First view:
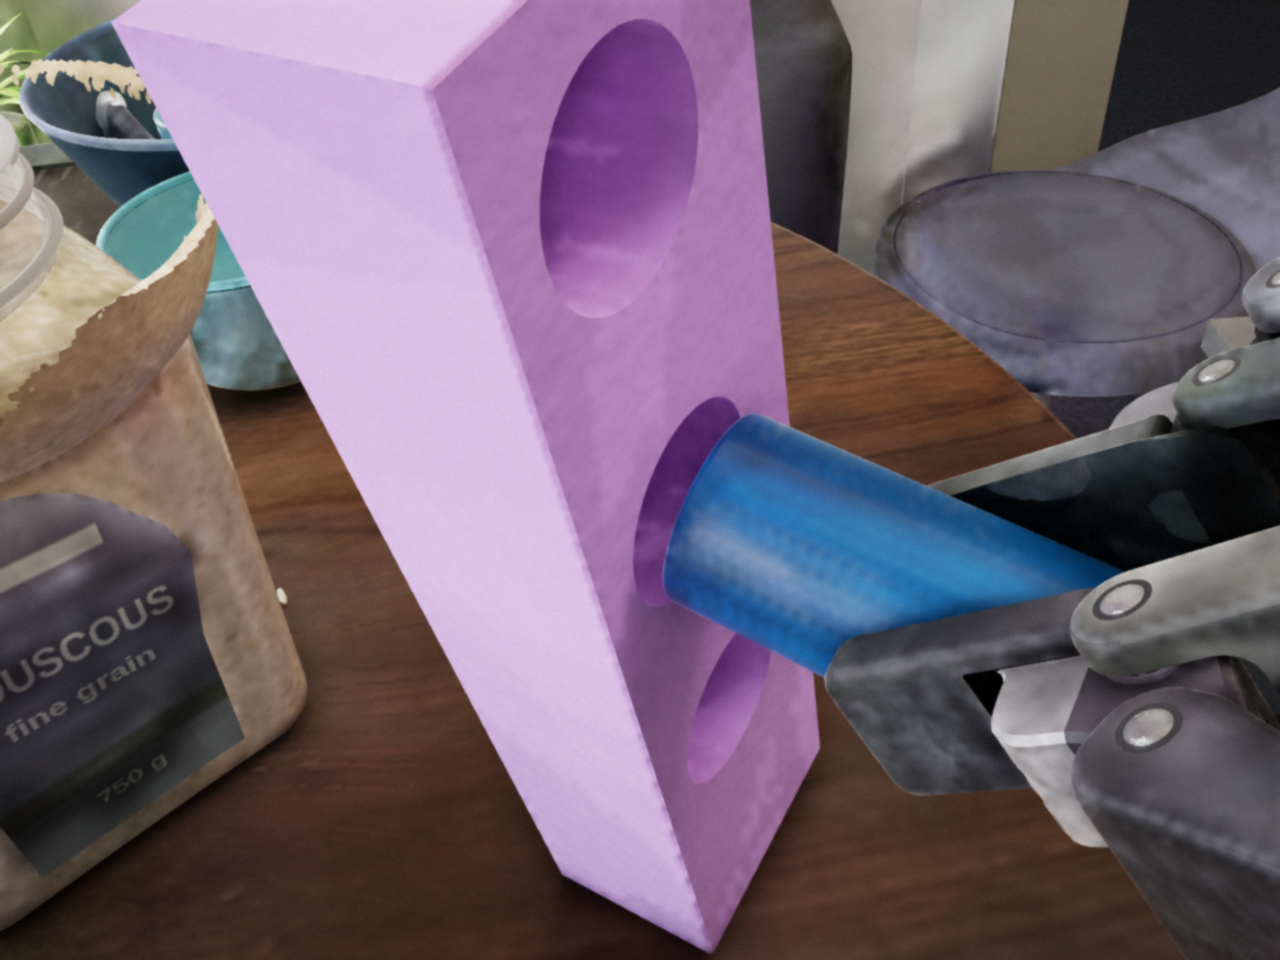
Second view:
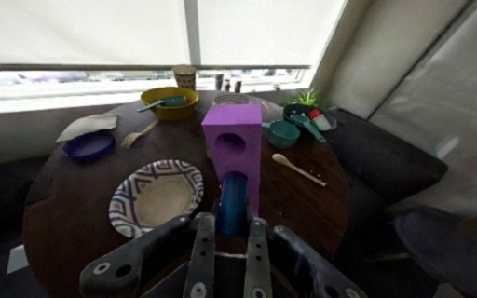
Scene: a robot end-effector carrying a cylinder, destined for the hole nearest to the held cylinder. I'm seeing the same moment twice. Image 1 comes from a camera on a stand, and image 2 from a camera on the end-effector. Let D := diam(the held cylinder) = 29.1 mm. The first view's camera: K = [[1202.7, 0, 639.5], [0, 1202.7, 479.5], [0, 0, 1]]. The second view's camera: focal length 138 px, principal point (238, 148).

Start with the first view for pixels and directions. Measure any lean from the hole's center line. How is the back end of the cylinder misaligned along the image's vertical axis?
Tilted down
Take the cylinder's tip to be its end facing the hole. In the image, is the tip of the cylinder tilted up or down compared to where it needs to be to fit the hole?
up
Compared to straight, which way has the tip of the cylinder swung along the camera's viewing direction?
Toward the camera
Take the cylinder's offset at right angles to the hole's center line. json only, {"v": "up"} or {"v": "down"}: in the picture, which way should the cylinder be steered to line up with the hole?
{"v": "down"}
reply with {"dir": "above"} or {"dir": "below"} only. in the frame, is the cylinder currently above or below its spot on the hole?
{"dir": "above"}
